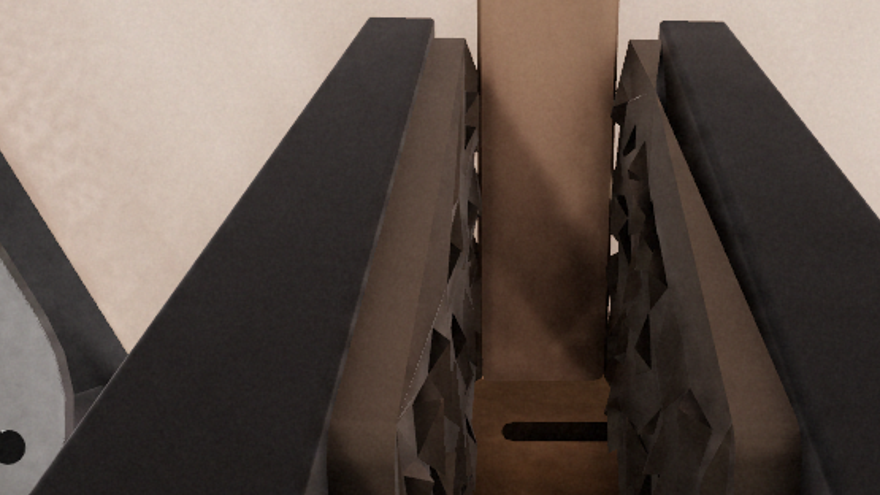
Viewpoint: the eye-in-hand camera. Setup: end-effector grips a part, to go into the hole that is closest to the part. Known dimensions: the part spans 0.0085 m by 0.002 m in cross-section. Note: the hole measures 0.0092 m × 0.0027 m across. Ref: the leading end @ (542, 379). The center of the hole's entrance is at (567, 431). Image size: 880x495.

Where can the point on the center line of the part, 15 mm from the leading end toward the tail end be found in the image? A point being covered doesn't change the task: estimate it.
(545, 162)
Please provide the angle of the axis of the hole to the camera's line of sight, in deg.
60
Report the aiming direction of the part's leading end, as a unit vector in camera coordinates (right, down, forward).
[-0.02, 0.94, 0.35]
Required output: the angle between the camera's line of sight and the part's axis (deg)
63
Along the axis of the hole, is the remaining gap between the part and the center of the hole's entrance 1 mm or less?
No
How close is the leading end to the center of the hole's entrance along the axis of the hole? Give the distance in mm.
5.2 mm
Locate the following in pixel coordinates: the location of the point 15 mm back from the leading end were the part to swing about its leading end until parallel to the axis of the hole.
(546, 163)
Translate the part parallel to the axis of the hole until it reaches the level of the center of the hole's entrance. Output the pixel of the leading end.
(540, 446)
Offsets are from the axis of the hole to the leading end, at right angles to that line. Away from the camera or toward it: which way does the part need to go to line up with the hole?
away
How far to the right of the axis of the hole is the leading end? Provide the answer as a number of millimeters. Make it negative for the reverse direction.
-1.8
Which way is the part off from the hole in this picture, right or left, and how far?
Left, 1.8 mm
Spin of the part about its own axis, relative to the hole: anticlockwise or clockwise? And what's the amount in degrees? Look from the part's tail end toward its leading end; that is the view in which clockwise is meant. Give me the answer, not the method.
1 degree anticlockwise
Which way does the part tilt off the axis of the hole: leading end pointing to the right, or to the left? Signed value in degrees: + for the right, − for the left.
0
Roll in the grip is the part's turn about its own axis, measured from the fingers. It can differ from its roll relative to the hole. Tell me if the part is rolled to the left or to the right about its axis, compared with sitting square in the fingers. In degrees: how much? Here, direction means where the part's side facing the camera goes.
2 degrees right
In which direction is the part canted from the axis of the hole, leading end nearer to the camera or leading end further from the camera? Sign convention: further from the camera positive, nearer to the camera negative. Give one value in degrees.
-1
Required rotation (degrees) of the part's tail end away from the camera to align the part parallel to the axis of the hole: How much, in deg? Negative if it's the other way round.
-1
